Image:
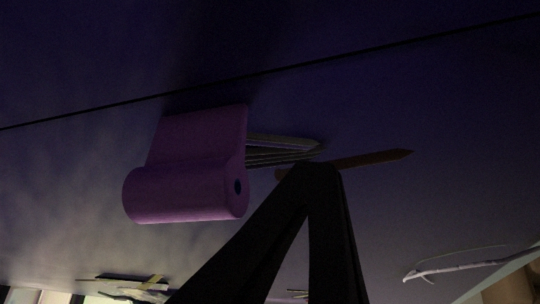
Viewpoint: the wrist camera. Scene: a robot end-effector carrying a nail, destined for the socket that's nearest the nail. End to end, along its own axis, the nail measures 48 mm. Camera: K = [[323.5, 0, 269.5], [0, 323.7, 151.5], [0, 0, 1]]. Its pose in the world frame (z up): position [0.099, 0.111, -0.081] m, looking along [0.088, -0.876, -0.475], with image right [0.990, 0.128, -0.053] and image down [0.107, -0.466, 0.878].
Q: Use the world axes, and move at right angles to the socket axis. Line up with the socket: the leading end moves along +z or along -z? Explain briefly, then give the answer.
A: Move down in the image ≈ 2.9 mm, along [0.19, -0.38, 0.91]
Move farther from the camera ≈ -0.7 mm, along [0.41, -0.81, -0.42]
z: 2.9 × 0.91 + -0.7 × -0.42 = 2.9 mm
=> +z
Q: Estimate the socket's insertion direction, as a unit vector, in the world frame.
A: [-0.89, -0.45, 0.00]
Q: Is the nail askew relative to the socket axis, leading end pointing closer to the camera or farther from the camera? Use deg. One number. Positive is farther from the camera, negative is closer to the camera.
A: 8
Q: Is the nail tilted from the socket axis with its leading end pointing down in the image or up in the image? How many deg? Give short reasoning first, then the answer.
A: Leading end at (276,175)
30 mm back along its center line: (356,161)
If it were straight, that would be at (359,167)
The difference has a component of 6.2 px up in the image
At about 2.96 px/mm, that's 6.2 / 2.96 = 2.1 mm
Its rear end leans asin(2.1 / 30) = 4° that way, so its leading end points down in the image
=> down, 4°
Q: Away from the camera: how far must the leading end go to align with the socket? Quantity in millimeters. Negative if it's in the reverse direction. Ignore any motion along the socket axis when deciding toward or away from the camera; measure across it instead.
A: -0.7
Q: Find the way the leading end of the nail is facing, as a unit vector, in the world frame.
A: [-0.82, -0.57, 0.01]
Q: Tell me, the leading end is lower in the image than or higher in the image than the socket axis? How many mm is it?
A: higher, 2.9 mm
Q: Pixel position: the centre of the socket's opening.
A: (237,186)
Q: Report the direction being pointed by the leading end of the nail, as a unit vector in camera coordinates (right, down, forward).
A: [-0.88, 0.19, 0.43]
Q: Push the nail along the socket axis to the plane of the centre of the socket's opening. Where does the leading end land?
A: (237,179)
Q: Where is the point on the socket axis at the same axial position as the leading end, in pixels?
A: (276,183)
